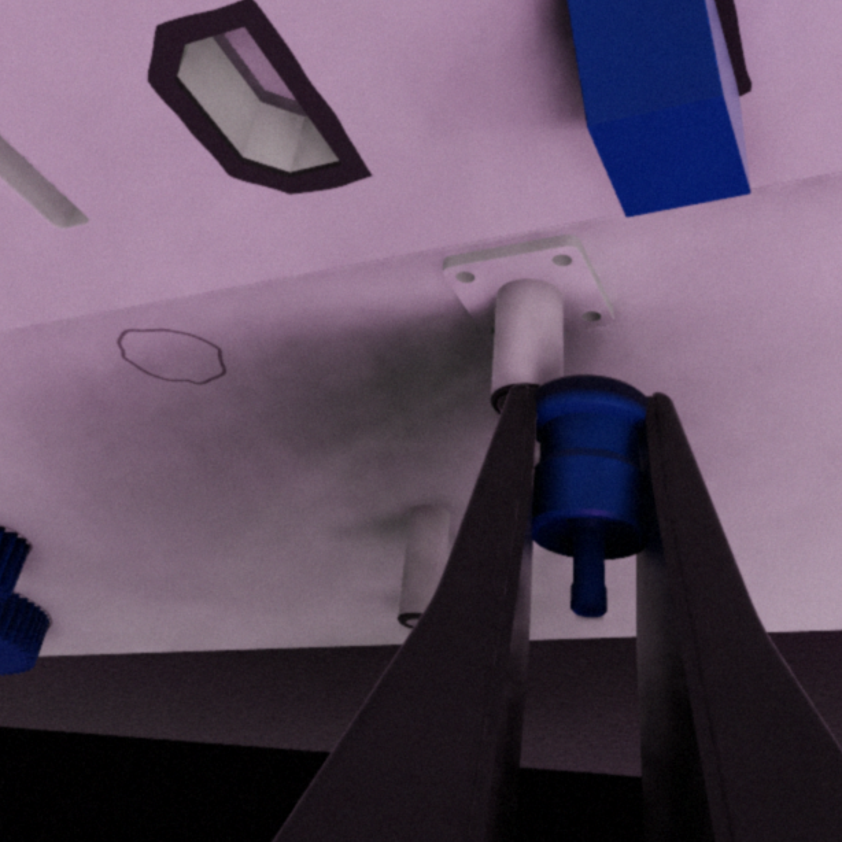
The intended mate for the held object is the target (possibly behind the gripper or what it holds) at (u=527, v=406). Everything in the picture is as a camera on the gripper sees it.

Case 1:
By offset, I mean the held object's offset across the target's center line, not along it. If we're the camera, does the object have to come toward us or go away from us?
away from us
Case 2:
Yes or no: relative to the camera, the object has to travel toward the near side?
No
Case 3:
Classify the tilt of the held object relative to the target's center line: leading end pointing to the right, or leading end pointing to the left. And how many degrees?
right, 2°
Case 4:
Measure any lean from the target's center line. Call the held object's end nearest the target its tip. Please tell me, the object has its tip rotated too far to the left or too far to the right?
Too far to the right.
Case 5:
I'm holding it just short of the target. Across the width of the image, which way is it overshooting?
To the right.
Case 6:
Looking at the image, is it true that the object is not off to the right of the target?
No
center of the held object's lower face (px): (589, 404)
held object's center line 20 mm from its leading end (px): (588, 594)
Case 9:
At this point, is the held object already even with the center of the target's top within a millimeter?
yes
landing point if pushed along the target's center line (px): (589, 399)
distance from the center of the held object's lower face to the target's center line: 7.2 mm
